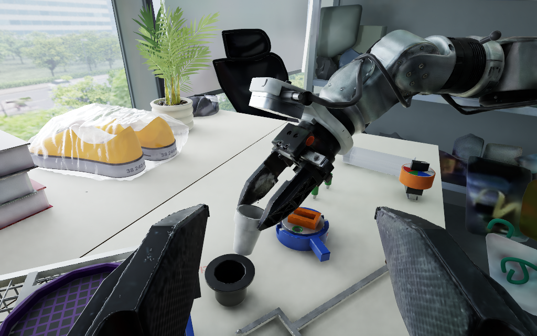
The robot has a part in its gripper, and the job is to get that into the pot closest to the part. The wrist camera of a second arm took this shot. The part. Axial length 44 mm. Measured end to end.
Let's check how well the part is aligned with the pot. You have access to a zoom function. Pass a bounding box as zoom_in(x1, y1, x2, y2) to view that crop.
zoom_in(180, 180, 290, 290)
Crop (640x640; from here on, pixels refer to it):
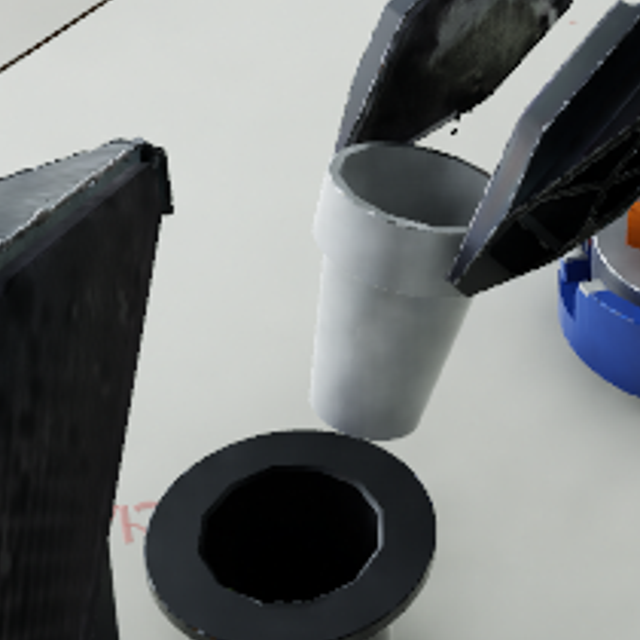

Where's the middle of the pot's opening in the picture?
(291,530)

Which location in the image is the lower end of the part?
(365,408)

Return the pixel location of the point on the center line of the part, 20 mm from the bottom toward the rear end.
(390,309)

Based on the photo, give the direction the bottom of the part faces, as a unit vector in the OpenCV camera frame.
[-0.25, 0.93, 0.27]

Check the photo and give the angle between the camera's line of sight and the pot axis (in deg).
44.8

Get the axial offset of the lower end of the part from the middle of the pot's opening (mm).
13

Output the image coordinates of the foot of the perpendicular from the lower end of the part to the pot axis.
(288,472)

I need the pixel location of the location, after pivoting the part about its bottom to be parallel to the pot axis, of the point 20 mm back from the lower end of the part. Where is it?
(363,317)

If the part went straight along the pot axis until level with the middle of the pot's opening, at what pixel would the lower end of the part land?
(366,464)

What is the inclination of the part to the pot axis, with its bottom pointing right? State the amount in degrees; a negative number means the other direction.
-14.2

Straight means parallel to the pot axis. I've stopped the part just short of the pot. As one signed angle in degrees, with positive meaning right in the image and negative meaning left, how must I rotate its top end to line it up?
-14.2°

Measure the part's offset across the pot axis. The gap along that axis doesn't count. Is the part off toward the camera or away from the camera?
away from the camera

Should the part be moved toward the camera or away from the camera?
toward the camera

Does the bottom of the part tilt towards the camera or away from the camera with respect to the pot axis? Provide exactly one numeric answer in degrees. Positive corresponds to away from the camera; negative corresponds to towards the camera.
-8.2
